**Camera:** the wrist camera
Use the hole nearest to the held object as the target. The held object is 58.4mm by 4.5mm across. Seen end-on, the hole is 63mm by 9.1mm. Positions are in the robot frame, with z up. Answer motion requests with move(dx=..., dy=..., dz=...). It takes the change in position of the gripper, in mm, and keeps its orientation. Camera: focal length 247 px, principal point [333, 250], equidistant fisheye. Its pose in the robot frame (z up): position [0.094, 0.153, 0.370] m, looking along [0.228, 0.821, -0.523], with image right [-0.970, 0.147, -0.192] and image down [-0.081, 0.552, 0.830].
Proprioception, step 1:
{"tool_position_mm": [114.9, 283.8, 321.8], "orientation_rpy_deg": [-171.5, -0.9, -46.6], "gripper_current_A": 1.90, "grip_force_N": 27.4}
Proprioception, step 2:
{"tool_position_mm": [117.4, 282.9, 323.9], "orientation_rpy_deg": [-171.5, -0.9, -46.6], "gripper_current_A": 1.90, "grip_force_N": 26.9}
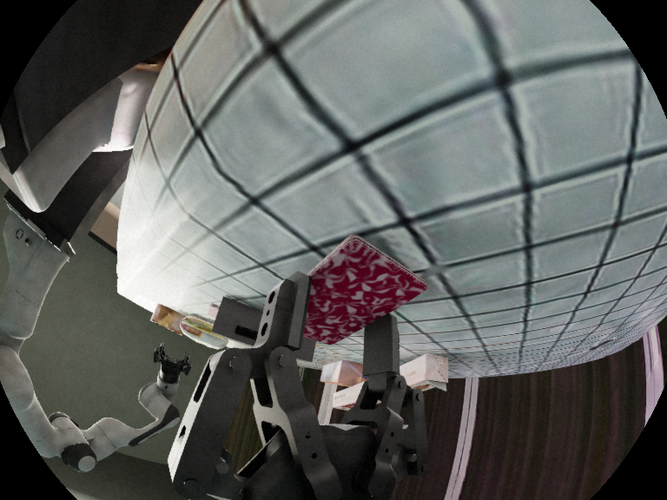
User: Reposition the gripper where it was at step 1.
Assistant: move(dx=-2.5, dy=0.9, dz=-2.1)
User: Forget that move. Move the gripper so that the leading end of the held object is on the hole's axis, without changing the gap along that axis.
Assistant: move(dx=2.8, dy=-2.1, dz=-0.5)
